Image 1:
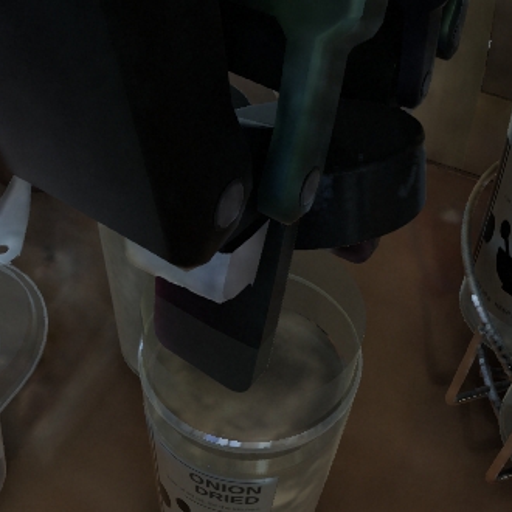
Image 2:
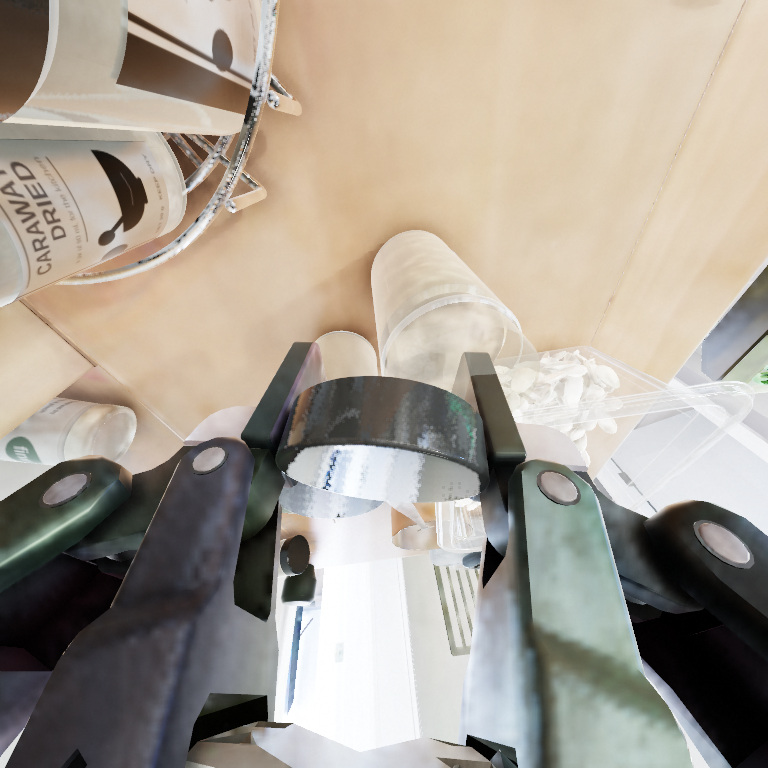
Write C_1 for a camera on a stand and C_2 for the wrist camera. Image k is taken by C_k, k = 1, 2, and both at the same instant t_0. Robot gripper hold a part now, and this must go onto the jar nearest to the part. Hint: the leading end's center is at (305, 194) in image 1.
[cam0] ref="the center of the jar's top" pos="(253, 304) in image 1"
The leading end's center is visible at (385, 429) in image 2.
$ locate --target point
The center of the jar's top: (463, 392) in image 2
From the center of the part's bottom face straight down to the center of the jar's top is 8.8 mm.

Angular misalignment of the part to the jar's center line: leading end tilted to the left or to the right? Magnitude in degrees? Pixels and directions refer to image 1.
right, 8°

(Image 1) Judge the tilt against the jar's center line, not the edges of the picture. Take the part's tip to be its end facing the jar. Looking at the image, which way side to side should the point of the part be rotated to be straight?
Left

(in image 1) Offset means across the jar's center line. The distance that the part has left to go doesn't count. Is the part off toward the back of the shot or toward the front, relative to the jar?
Toward the back

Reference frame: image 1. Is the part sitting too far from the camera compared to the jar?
Yes

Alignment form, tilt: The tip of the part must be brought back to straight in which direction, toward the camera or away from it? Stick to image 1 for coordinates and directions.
The tip must be brought back 15° away from the camera.

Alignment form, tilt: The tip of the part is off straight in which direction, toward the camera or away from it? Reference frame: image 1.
The tip is off straight by 15° toward the camera.

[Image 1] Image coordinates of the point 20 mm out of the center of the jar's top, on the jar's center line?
(257, 213)

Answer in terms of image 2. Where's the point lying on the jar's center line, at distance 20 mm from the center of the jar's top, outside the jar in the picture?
(492, 458)

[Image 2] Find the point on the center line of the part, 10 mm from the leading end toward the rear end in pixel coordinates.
(381, 470)

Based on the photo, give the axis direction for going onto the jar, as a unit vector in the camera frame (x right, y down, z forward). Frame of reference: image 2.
[-0.07, -0.66, 0.74]

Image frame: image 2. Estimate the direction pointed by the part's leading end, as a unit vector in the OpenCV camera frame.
[0.10, -0.83, 0.56]

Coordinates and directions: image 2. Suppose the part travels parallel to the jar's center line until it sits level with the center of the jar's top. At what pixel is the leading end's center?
(383, 402)

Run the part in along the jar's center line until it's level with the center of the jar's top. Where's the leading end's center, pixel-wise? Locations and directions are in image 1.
(301, 231)

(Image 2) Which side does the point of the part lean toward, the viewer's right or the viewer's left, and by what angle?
The viewer's right, 13°

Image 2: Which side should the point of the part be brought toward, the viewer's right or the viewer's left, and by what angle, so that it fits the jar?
The viewer's left, 13°
